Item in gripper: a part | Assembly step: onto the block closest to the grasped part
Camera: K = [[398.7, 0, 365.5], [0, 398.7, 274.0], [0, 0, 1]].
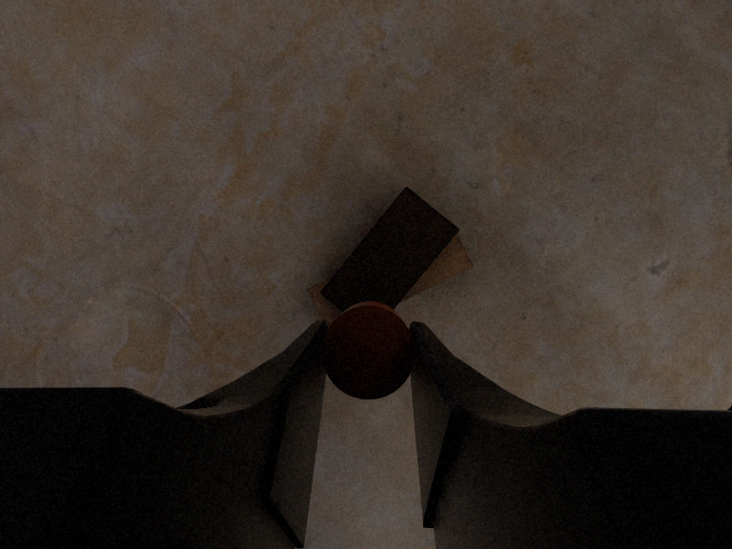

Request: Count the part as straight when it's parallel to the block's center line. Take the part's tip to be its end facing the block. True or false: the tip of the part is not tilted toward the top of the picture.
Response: True
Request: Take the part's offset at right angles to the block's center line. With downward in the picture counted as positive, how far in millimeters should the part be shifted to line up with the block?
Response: -30.4 mm
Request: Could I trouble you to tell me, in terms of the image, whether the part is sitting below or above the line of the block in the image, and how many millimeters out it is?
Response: Below, 30.4 mm
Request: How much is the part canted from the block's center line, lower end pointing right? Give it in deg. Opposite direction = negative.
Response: -1
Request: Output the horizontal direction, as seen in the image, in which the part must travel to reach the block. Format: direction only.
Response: right
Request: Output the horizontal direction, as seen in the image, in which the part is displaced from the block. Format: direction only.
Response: left
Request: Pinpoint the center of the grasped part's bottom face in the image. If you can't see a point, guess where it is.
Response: [369, 339]
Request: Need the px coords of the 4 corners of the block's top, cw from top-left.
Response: [406, 185], [460, 229], [371, 336], [318, 292]
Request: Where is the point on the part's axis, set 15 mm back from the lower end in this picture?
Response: [369, 345]
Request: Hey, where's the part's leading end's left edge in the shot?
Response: [331, 339]
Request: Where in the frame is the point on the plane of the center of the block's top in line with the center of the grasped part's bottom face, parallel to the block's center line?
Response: [371, 331]
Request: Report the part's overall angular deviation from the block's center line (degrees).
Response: 3
